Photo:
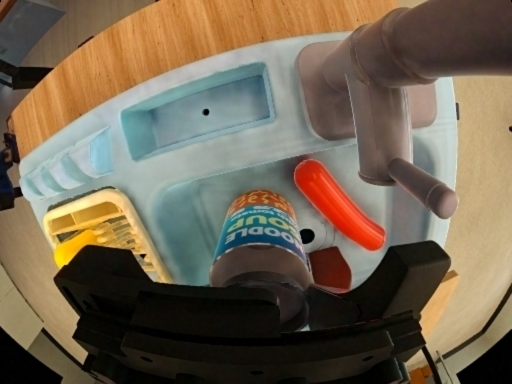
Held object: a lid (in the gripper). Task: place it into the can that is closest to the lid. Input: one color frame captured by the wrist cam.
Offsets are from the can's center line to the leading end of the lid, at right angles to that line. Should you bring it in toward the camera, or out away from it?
In toward the camera

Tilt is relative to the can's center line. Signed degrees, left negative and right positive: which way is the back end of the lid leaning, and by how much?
+1.6°

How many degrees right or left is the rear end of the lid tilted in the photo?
1.6° right.

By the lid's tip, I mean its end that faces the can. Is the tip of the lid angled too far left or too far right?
Too far left
